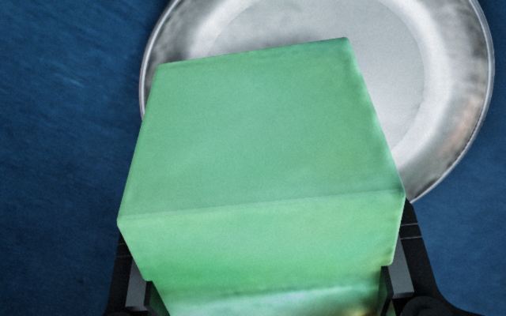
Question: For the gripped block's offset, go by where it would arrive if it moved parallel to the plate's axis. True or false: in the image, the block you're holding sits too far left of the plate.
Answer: True

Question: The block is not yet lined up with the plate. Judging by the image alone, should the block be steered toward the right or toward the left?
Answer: Toward the right

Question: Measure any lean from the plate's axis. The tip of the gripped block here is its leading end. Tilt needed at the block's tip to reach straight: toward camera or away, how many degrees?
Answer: Away, 6°

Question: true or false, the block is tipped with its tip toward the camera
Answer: true
